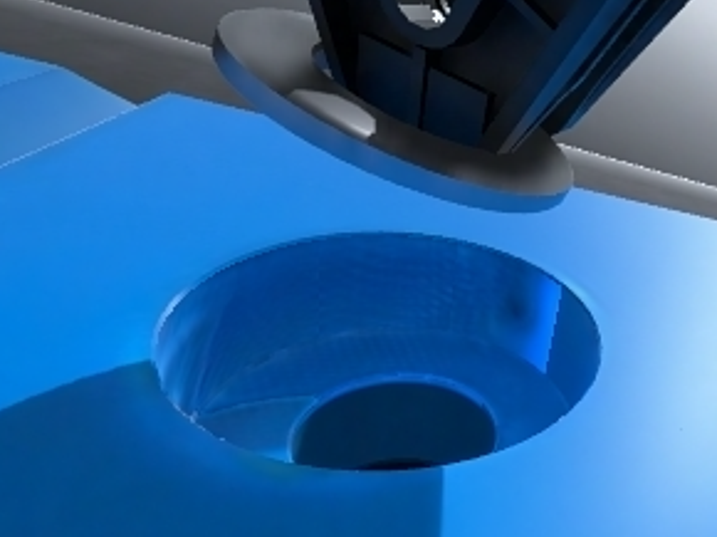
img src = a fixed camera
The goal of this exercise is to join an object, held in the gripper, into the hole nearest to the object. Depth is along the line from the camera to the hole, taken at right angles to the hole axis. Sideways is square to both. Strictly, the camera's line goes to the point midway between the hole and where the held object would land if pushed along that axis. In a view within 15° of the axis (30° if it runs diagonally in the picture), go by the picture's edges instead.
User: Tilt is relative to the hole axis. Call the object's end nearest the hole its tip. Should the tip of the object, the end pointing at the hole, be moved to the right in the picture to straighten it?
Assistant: Yes
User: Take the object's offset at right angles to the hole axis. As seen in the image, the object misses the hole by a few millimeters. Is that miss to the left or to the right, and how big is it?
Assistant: To the left, 0.9 mm
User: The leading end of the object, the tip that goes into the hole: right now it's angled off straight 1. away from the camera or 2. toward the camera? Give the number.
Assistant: 2
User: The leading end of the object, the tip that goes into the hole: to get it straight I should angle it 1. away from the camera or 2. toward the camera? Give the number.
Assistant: 1
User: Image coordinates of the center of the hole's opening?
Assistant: (408, 326)
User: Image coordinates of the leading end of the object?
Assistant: (412, 123)
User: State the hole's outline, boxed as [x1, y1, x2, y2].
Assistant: [155, 232, 597, 468]
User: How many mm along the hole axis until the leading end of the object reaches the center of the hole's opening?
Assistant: 21.8 mm
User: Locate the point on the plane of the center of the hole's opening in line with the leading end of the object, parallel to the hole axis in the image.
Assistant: (399, 315)
